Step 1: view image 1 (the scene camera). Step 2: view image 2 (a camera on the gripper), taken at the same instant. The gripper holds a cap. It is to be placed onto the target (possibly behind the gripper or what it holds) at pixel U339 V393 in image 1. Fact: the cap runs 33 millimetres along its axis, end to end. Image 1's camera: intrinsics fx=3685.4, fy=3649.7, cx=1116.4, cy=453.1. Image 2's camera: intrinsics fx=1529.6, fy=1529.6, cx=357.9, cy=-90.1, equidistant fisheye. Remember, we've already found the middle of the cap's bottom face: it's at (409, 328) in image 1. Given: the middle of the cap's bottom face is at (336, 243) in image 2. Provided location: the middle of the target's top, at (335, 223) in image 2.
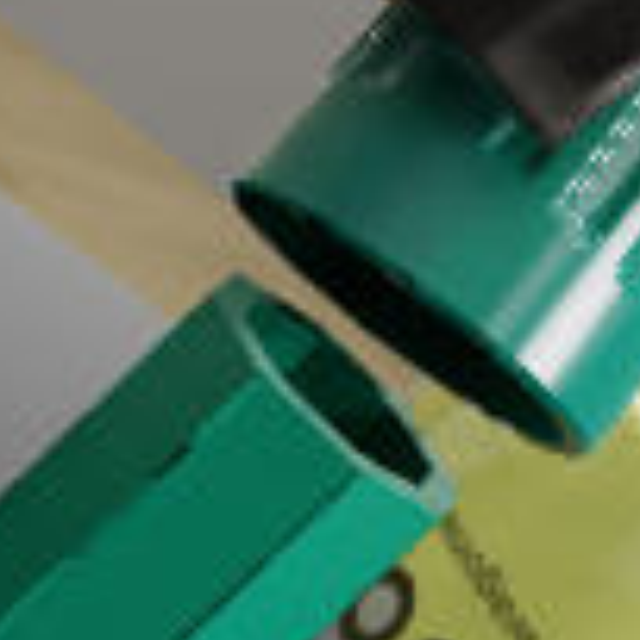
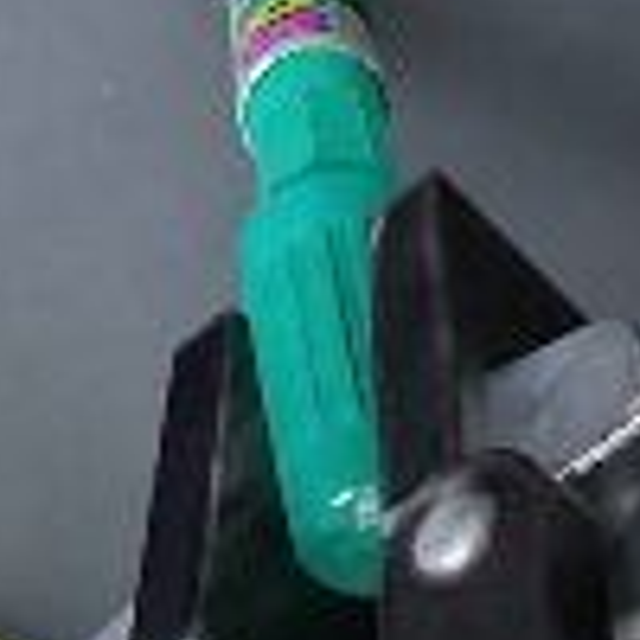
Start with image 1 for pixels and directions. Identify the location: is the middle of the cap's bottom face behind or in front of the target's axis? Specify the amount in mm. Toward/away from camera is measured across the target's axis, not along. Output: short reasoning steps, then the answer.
Image 1: leading end at (409, 328), target at (339, 393)
Image 2: leading end at (336, 243), target at (335, 223)
Let g be the gap along the axis, d the offset away from image 1's camera, and s the offset downward in image 1
s ≈ 0.0 mm
In image 1 it looks 3.7 mm out along the axis: 0.97 g + 0.24 d = 3.7
In image 2 it looks 1.7 mm out along the axis: 0.38 g + 0.88 d - 0.29 s = 1.7
Solving: g = 3.7 mm, d = 0.3 mm
Final answer: behind, 0.3 mm
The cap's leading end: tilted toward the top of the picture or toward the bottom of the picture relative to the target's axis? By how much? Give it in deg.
down, 8 degrees
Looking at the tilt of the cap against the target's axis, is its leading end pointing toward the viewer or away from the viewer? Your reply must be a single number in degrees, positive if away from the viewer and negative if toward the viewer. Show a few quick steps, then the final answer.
If it were straight, the cap would be seen about 78° from end-on
It's seen about 98° from end-on
Its tail end leans 98 - 78 = 20° away from the viewer, so its leading end points toward the viewer
Final answer: -20
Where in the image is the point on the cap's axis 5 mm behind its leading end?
(488, 228)
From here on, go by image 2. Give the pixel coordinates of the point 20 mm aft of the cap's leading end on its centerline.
(371, 421)
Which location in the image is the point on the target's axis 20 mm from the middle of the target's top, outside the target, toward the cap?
(351, 320)
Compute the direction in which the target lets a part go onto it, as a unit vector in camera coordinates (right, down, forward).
[-0.08, -0.18, 0.98]
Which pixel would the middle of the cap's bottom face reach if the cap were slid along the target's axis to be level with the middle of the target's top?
(333, 227)
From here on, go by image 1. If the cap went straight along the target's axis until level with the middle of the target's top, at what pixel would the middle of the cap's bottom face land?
(341, 392)
